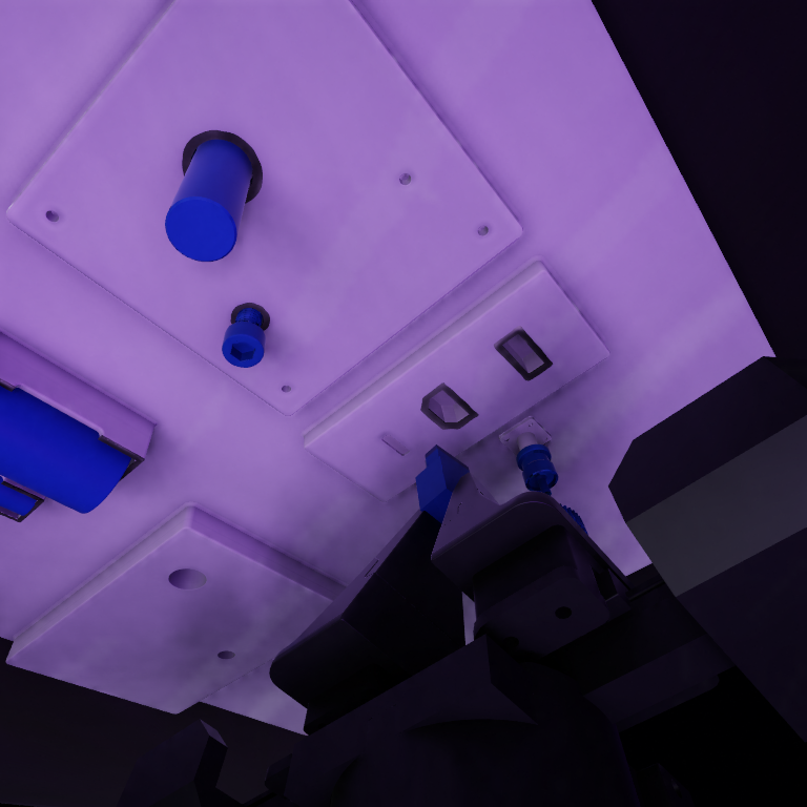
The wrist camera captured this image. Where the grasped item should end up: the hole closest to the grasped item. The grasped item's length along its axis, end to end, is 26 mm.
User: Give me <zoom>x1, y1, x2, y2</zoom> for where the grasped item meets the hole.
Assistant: <zoom>330, 340, 520, 530</zoom>
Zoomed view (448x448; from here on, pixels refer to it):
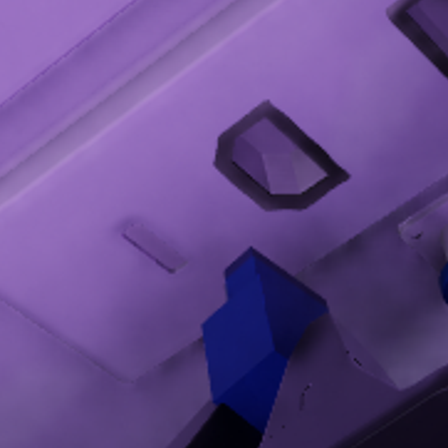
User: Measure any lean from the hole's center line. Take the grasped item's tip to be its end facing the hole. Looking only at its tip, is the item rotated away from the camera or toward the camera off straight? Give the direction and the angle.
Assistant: Away from the camera, 7°
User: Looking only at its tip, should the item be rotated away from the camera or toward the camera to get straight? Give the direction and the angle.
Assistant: Toward the camera, 7°
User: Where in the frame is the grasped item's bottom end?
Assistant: [271, 289]
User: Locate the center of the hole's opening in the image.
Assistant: [275, 164]
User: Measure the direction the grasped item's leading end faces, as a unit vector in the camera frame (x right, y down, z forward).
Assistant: [-0.08, -0.56, 0.83]
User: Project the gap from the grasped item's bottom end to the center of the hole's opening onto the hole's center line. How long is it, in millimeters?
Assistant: 28 mm
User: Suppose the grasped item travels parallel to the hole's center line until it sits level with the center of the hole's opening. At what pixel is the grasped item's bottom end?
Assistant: [244, 171]
